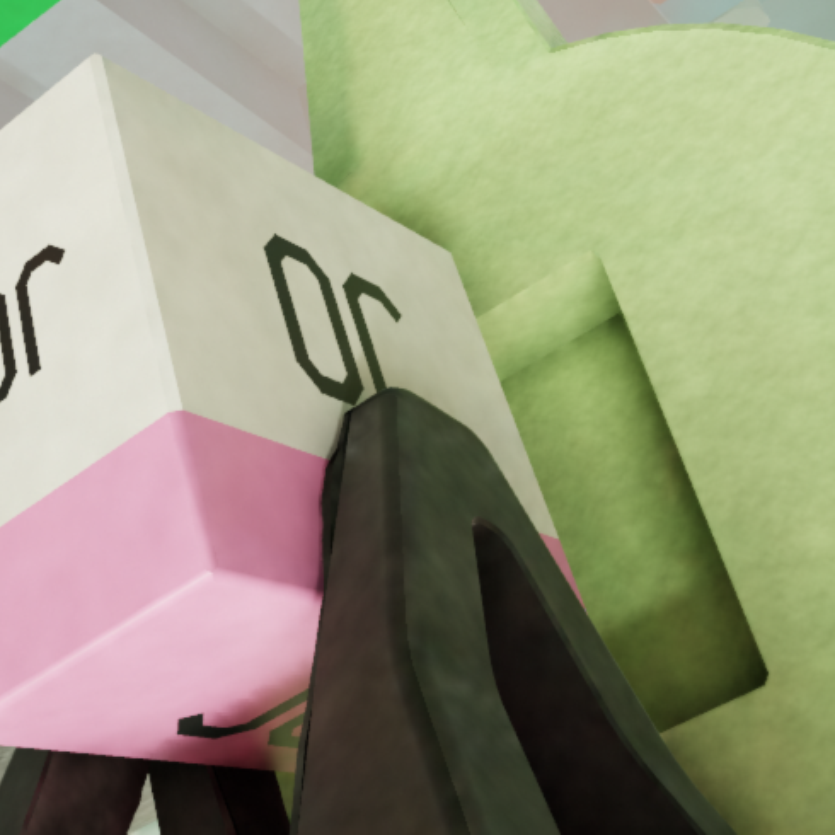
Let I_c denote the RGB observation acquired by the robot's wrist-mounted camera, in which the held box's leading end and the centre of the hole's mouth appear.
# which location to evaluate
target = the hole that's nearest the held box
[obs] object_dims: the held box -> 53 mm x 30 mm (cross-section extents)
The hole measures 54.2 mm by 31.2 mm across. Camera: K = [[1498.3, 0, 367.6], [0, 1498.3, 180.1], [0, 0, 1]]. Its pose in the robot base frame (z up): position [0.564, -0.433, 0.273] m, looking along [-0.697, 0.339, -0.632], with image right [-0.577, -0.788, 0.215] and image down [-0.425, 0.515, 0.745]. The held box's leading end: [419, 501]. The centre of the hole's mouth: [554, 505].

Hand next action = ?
Swing the held box's back end 4.6° up in the image, pivoting on its leading end. Shift the held box 7 mm up in the image and 14 mm towards the camera. Then guide it straight in.
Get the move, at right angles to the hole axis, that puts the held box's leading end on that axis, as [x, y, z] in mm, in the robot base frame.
[0.0, -13.8, 6.1]
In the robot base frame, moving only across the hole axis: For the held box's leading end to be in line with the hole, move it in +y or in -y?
-y
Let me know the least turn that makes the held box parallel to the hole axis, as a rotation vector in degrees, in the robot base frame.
[0, 4, -2]
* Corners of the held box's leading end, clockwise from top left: [270, 371], [452, 249], [610, 666], [383, 784]
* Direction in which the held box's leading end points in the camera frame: [0.59, 0.35, 0.73]
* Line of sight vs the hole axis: 33.3°
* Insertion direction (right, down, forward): [0.58, 0.42, 0.70]
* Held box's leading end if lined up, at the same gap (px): [534, 494]
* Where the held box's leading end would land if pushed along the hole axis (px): [440, 511]
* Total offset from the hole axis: 15 mm
